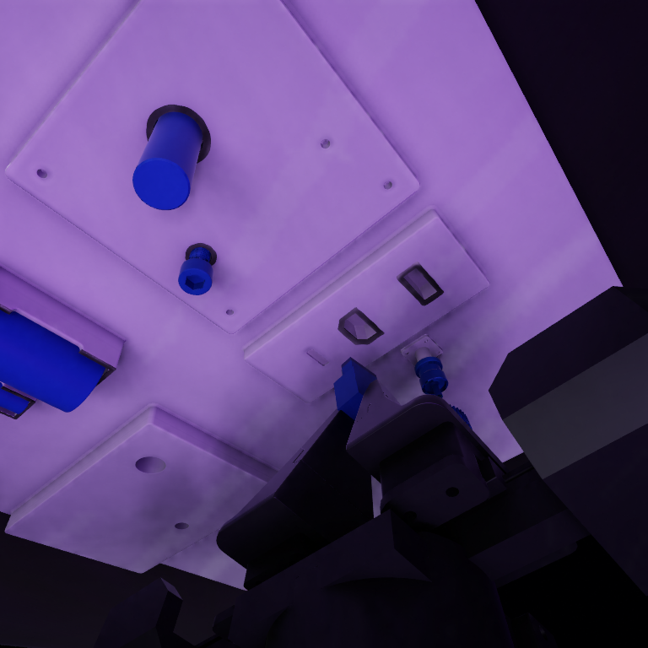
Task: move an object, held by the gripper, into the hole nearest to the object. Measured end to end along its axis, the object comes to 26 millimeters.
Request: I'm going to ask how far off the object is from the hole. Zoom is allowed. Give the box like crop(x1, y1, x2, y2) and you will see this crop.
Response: crop(290, 300, 420, 430)
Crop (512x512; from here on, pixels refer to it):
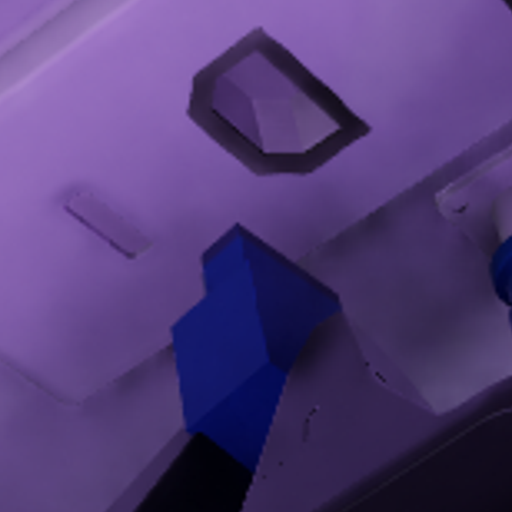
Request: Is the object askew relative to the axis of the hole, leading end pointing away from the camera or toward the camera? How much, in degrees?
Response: Away, 7°
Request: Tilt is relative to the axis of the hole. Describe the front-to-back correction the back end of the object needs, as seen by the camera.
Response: Leaning away from the camera
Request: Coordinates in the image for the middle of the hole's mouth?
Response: (269,112)
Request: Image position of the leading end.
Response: (264,280)
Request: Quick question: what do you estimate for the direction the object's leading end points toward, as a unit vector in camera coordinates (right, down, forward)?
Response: [-0.08, -0.56, 0.83]
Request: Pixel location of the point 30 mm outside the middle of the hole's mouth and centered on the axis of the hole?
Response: (313,285)
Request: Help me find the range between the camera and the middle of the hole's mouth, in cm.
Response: 23.8 cm
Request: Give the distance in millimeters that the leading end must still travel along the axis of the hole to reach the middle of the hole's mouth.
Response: 27.6 mm
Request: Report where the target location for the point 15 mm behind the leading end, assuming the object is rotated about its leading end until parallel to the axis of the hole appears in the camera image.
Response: (286,379)
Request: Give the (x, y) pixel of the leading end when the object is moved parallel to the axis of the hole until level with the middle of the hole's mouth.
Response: (228,122)
